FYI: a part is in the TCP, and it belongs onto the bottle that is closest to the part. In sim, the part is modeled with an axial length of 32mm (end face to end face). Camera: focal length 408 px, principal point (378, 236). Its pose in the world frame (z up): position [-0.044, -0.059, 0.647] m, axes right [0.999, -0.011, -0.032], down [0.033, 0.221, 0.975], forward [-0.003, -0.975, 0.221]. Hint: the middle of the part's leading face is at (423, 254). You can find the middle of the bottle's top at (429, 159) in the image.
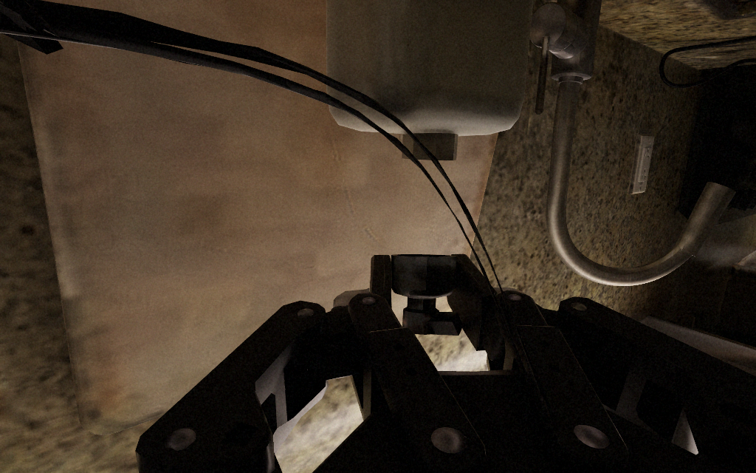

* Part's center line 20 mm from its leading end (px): (421, 304)
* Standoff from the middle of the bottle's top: 37 mm
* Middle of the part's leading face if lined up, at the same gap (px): (423, 257)
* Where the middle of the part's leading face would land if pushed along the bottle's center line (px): (429, 158)
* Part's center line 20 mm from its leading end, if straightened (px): (420, 301)

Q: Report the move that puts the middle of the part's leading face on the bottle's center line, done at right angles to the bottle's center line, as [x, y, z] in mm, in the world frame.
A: [-0.5, 4.7, 0.0]

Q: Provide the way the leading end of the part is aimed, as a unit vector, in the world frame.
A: [0.01, -0.19, -0.98]

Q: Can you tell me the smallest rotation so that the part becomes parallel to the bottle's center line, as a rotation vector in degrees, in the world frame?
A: [11, 1, 0]

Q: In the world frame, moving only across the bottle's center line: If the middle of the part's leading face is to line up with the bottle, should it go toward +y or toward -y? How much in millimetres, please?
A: Unclear from this view: somewhere between 2 mm -y and 11 mm +y. I'd look again from closer, or from another side.

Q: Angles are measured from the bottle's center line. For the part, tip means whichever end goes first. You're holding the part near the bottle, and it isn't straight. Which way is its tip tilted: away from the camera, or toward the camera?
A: away

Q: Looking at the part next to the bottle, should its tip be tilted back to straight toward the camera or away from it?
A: Its tip should be tilted back toward the camera.
